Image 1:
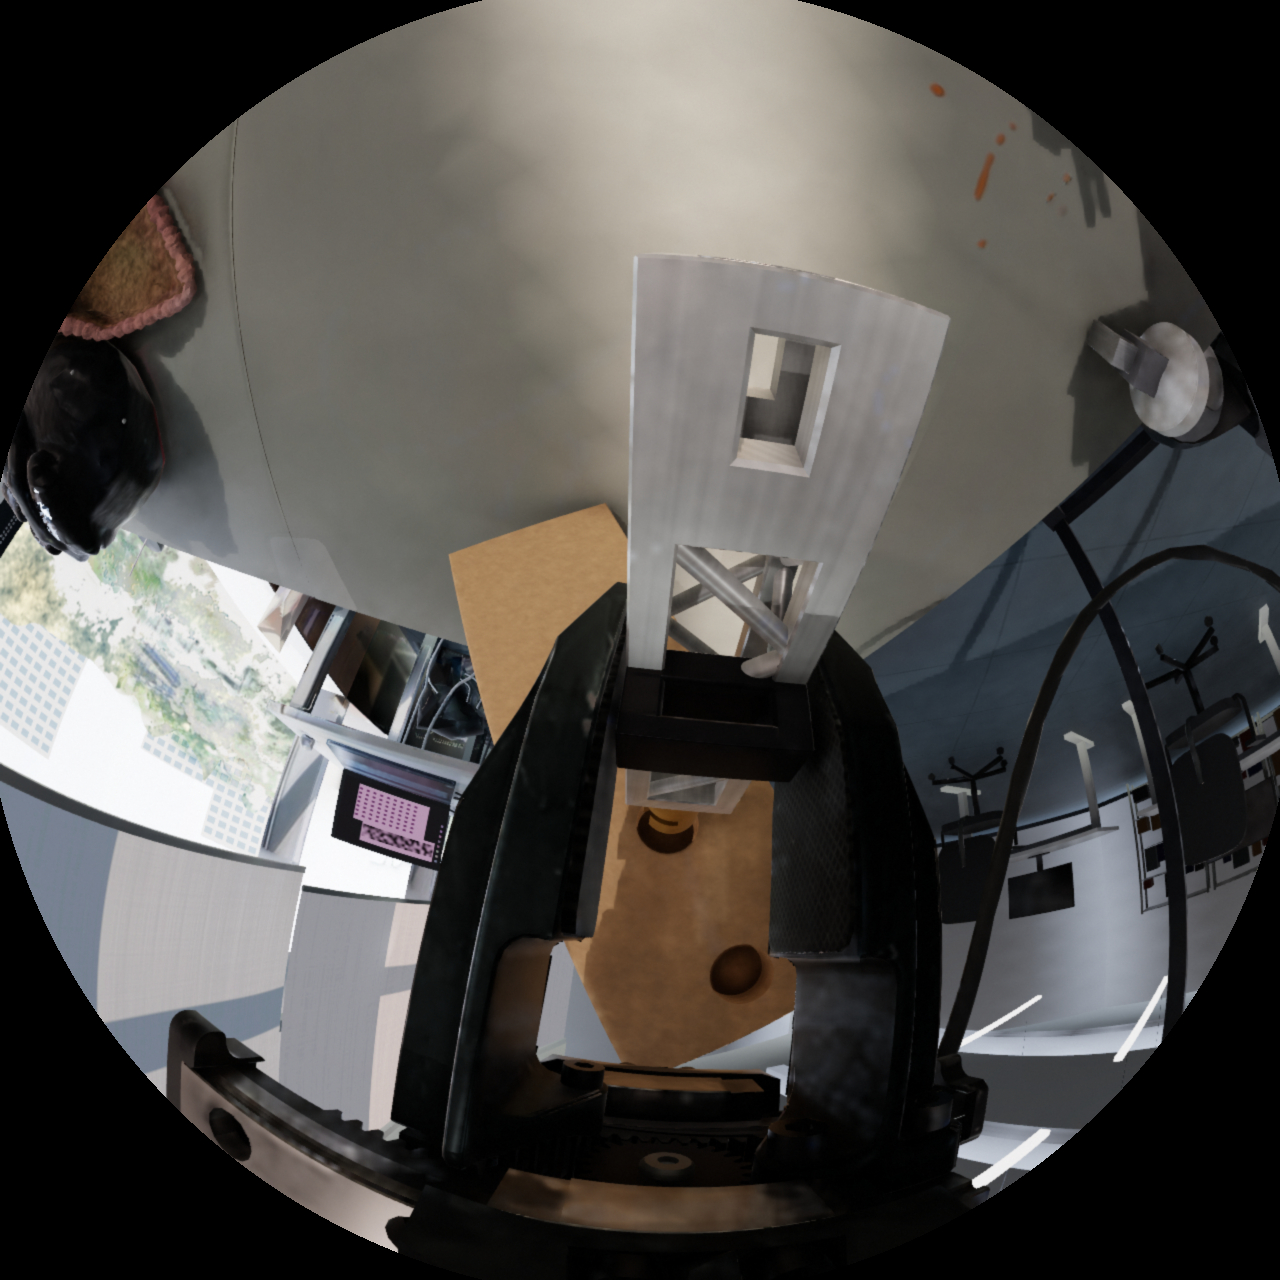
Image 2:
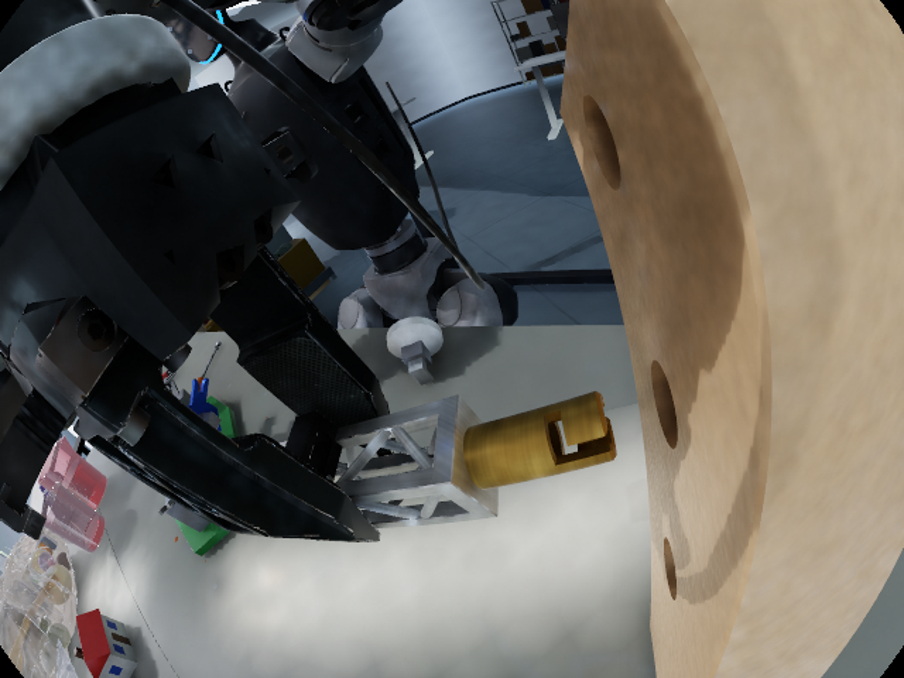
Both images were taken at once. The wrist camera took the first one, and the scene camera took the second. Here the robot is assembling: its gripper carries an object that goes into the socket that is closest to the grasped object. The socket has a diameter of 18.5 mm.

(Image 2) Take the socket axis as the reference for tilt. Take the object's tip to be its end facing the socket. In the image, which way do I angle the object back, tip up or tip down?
Tip down

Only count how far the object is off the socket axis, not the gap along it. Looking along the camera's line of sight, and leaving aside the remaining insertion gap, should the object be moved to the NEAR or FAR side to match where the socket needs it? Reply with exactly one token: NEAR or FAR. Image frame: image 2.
NEAR

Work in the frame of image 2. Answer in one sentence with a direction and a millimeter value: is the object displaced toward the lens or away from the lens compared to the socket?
It is displaced 1.7 mm away from the lens.

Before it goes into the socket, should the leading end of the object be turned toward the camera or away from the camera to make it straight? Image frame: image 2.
away

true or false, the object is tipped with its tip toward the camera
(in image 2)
true

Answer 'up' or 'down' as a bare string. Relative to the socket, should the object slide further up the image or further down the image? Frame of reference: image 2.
up

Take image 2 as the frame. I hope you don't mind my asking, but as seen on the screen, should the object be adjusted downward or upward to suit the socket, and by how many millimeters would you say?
Upward, 1.1 mm
